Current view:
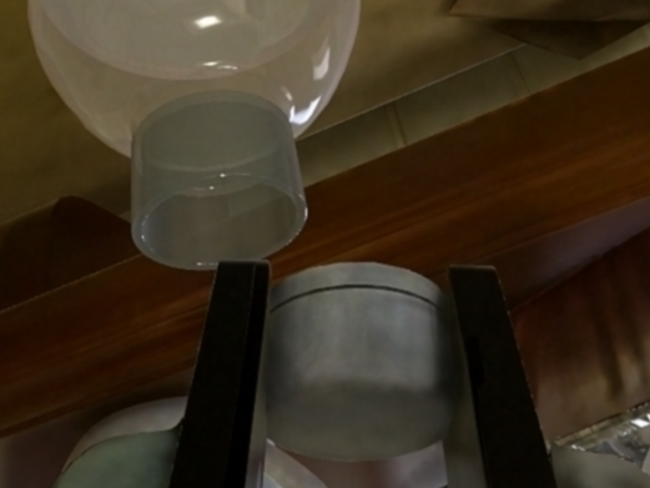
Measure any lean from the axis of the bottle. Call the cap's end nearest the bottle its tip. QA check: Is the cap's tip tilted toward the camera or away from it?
The tip is tilted 5° away from the camera.

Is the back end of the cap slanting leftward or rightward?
It slants leftward.

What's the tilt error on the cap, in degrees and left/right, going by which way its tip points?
10° right

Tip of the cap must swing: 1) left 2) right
1

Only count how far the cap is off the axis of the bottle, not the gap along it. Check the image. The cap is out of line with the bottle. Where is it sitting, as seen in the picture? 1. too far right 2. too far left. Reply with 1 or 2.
1

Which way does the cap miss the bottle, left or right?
right

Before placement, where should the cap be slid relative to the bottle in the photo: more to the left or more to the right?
It should be slid more to the left.

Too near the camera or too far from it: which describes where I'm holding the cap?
Too far from it.
